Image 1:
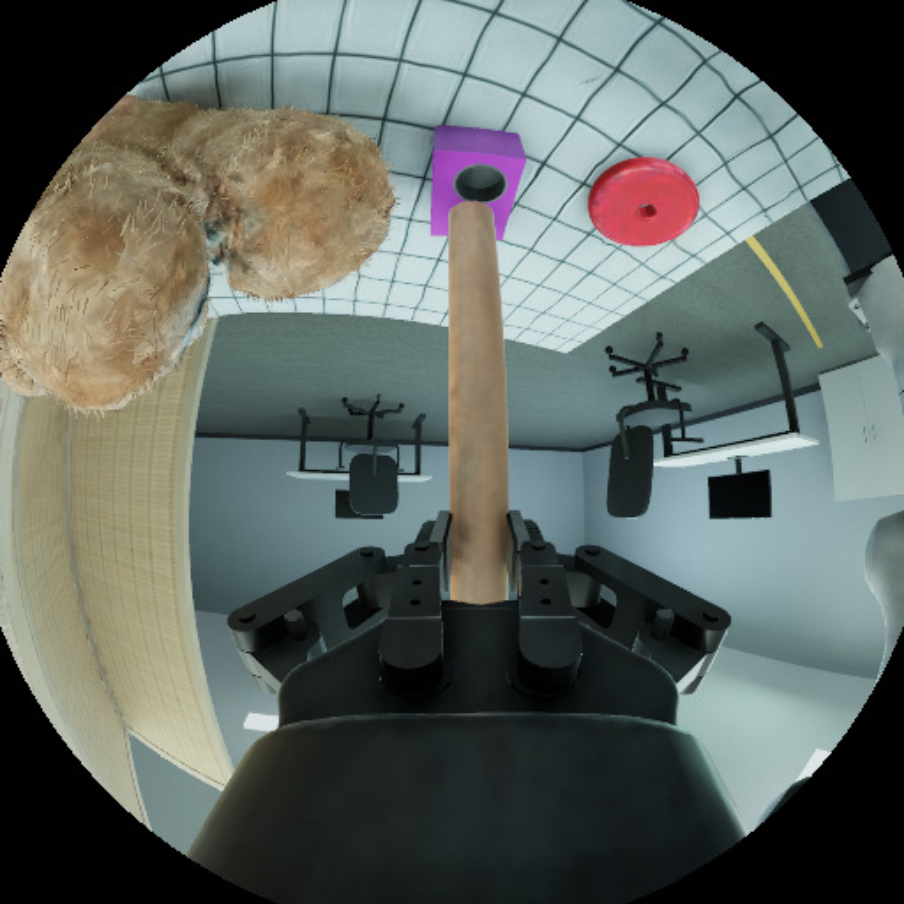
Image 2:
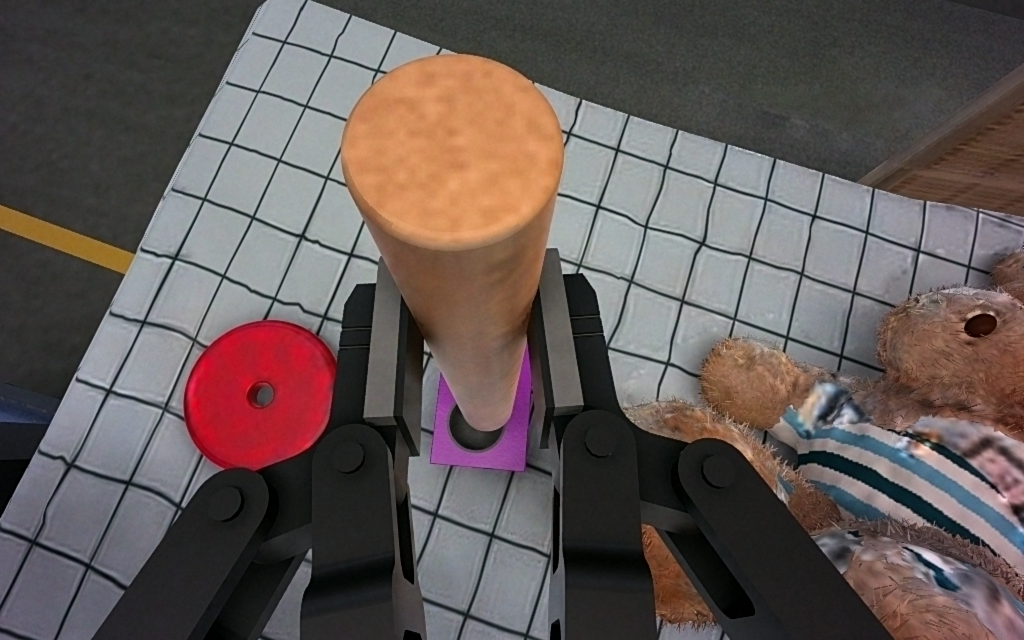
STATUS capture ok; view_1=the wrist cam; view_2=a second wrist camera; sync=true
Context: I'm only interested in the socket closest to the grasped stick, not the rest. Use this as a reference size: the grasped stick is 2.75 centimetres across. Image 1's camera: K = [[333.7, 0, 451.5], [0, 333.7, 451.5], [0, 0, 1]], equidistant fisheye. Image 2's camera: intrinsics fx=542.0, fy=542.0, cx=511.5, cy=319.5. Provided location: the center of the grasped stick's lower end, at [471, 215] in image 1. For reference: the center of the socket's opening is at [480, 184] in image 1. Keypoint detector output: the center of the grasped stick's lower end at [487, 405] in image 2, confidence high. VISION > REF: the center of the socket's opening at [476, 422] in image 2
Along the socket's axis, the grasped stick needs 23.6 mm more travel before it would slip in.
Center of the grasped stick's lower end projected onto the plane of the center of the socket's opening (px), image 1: [469, 193]
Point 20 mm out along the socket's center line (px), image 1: [482, 202]
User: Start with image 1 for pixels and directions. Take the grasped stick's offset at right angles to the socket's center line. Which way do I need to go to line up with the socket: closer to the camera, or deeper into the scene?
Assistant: Closer to the camera.
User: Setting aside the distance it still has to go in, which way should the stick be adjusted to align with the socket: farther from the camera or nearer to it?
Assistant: Nearer
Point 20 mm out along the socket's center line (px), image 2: [475, 420]
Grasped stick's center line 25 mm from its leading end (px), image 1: [472, 244]
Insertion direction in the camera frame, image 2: [-0.03, 0.23, 0.97]
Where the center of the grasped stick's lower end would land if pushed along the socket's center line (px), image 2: [487, 408]
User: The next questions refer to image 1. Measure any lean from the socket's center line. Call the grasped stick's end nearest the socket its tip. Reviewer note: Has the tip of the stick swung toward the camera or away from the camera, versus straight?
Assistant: The tip has swung 3° toward the camera.
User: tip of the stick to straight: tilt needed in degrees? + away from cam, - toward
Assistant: +3°
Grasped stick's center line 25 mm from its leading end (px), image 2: [486, 398]
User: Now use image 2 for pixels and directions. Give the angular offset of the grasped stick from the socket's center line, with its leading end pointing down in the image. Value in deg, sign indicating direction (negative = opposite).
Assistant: 3
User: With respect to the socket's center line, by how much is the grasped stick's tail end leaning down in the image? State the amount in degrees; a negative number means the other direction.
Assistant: -3
